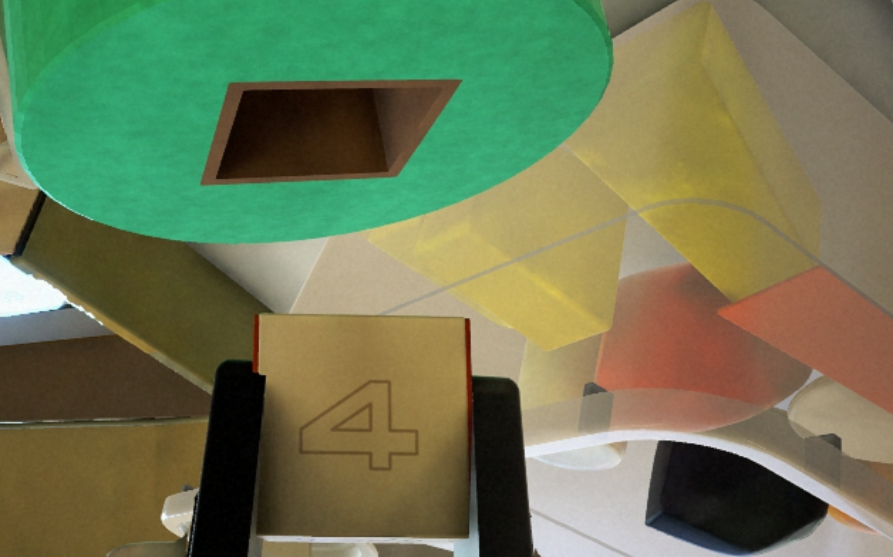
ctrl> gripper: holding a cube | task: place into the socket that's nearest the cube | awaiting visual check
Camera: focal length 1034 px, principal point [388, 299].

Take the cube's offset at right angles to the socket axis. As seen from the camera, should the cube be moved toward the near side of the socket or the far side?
far

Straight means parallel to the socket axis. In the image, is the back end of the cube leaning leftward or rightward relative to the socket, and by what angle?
Leftward, 11°

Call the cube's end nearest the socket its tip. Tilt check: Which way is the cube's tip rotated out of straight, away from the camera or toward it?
The tip is rotated 2° toward the camera.

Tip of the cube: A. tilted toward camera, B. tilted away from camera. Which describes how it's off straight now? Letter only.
A

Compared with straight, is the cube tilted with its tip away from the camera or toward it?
It's tilted with its tip toward the camera.
